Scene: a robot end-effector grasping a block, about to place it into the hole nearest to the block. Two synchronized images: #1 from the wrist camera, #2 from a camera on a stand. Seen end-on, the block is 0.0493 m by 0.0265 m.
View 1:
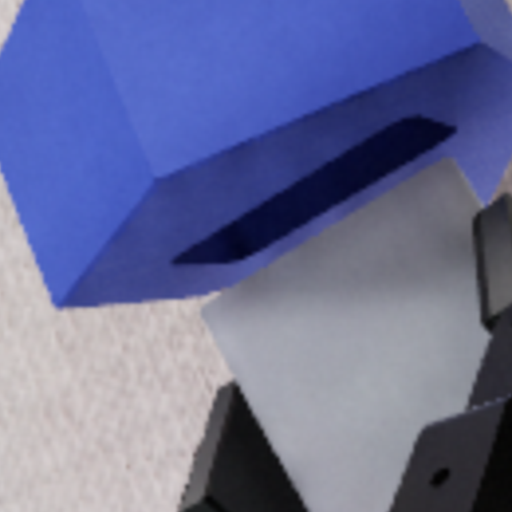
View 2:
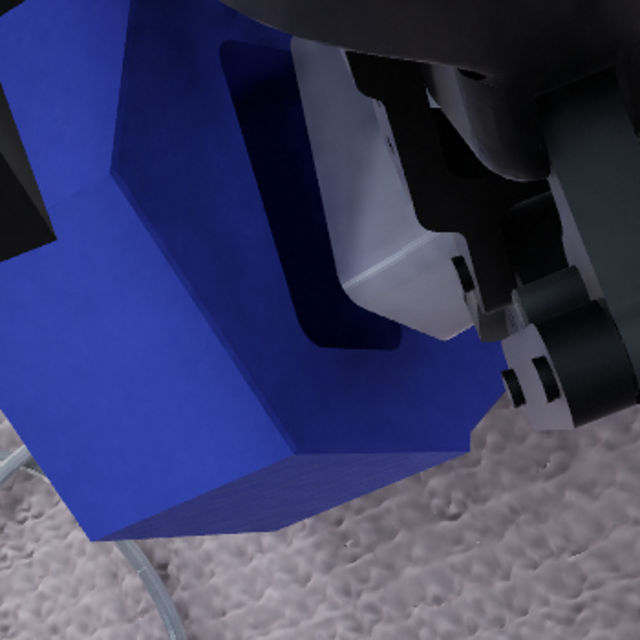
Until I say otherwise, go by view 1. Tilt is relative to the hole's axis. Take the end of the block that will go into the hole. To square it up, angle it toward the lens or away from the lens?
Toward the lens
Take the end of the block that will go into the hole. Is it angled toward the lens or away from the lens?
Away from the lens
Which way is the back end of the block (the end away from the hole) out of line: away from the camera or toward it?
Toward it
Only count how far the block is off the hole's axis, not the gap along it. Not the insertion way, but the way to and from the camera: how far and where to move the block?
4 mm closer to the camera
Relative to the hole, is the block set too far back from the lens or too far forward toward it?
Too far back from the lens, 4 mm.
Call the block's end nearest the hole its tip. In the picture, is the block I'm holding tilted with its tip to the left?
Yes
